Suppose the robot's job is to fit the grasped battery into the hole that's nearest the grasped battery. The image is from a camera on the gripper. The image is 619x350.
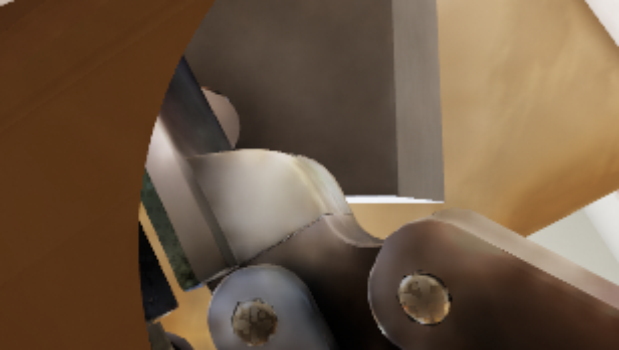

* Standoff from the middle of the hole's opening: 2 mm
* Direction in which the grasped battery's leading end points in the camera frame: [0.42, 0.14, 0.90]
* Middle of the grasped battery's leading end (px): (209, 130)
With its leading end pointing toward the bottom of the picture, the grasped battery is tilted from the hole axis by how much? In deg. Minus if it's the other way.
1
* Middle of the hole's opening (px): (198, 127)
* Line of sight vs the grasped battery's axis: 26°
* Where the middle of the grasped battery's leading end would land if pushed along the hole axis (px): (214, 131)
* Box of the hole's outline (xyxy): [162, 86, 236, 169]
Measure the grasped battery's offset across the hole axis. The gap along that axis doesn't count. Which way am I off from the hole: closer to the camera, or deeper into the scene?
Closer to the camera.
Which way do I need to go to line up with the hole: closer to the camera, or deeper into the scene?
Deeper into the scene.
